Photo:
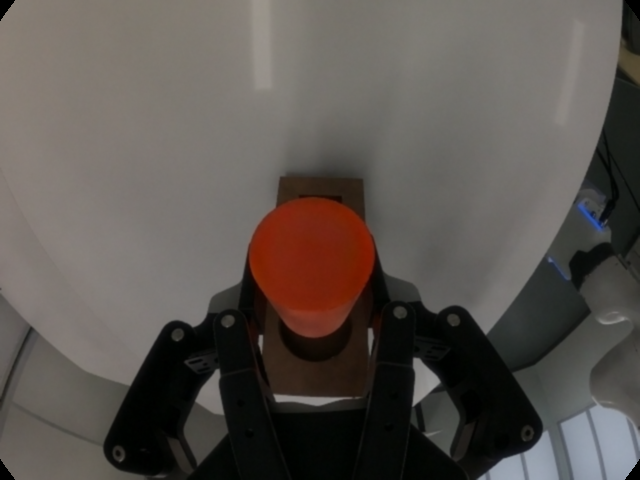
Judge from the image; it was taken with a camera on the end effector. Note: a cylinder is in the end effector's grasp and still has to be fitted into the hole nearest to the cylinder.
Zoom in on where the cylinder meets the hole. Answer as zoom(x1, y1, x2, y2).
zoom(200, 200, 370, 370)
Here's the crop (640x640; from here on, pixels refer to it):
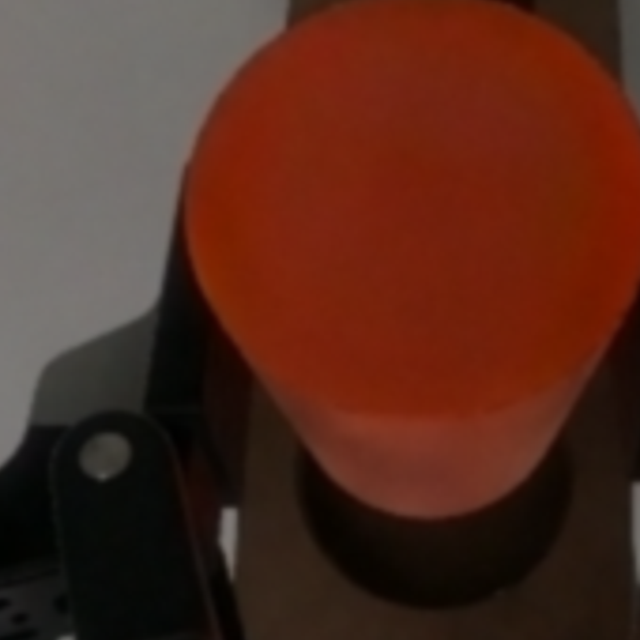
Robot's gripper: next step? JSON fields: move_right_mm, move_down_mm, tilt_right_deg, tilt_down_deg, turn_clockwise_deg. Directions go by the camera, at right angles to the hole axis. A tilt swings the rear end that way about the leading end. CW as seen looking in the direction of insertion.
{"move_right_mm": 0.9, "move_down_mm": 14.5, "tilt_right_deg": -1, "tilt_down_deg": 3, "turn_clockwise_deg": 0}
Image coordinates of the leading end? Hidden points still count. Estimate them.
[428, 384]
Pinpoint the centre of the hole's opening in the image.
[433, 471]
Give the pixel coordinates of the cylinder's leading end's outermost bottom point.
[427, 518]
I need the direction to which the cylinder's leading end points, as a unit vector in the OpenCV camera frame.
[-0.01, 0.45, 0.89]
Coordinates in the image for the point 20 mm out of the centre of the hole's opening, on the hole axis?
[431, 458]
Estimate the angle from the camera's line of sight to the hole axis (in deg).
6°
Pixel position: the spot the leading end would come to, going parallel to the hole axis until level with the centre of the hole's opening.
[428, 387]
